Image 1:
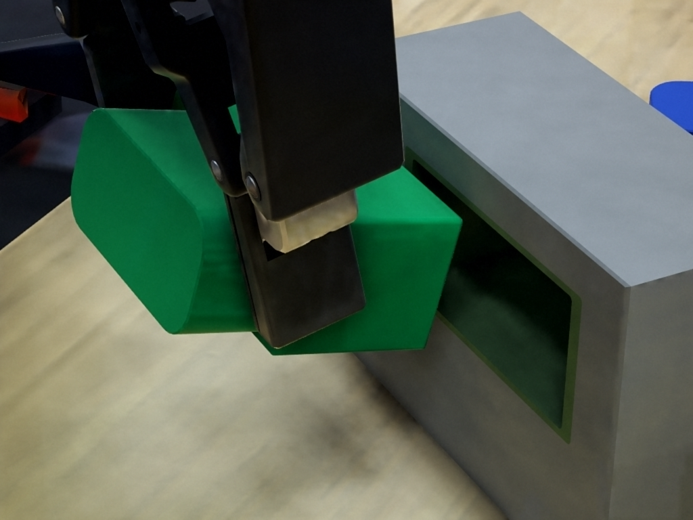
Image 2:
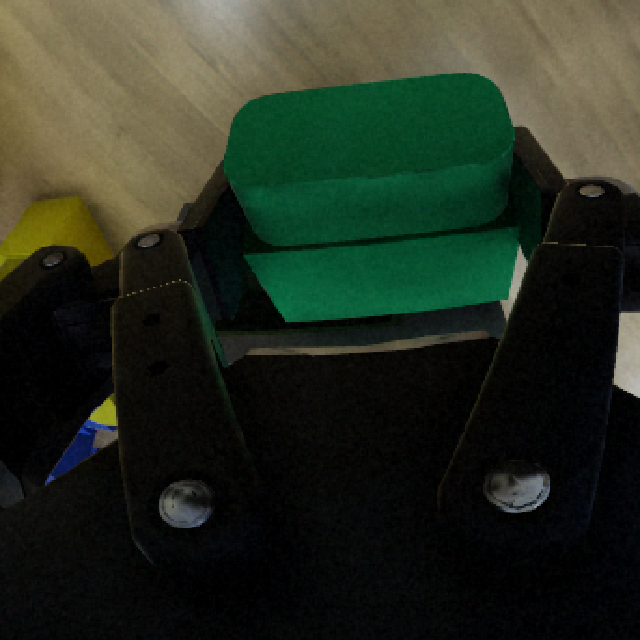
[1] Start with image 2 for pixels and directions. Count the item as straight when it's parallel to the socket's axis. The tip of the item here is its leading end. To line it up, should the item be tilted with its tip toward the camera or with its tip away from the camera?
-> Tilt it 14° with its tip toward the camera.
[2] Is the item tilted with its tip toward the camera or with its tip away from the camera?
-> It's tilted 14° with its tip away from the camera.
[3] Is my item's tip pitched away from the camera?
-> Yes.
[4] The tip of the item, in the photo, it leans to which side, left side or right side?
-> right
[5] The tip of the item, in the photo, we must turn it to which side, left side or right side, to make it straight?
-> left
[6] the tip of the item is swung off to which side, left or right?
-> right
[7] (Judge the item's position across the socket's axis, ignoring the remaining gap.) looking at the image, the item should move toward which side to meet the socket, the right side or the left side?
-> the left side
